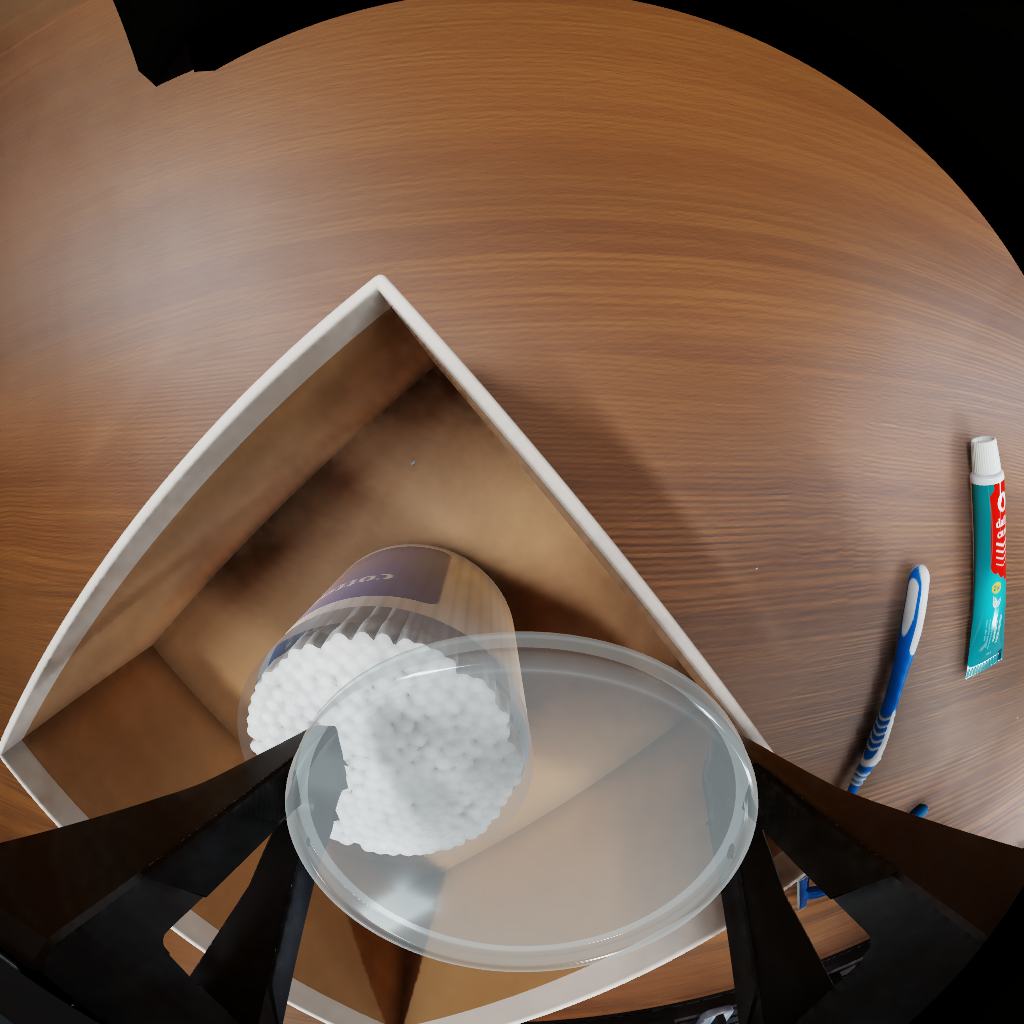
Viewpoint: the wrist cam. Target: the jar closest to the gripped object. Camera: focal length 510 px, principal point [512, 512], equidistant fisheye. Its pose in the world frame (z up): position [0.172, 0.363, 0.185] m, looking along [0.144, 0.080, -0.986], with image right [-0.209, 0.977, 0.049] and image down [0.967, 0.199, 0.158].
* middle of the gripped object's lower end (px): [521, 838]
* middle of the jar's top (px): [378, 762]
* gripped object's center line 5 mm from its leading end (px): [521, 858]
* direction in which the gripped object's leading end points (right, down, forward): [0.02, -0.17, 0.98]
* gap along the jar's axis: 36.7 mm
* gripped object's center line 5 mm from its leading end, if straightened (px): [523, 858]
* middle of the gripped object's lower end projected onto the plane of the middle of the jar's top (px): [511, 727]

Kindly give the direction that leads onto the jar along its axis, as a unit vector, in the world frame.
[0.00, 0.00, -1.00]

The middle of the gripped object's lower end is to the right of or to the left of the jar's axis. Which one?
right

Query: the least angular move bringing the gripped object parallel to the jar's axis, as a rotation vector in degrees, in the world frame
[-4, -2, 0]

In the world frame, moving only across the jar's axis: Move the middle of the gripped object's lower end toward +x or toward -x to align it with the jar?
+x

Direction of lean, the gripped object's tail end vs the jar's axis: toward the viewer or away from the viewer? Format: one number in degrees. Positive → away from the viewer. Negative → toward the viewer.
+2

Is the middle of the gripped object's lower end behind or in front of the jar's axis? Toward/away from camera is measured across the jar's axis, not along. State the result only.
in front

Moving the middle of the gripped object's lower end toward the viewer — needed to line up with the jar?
no
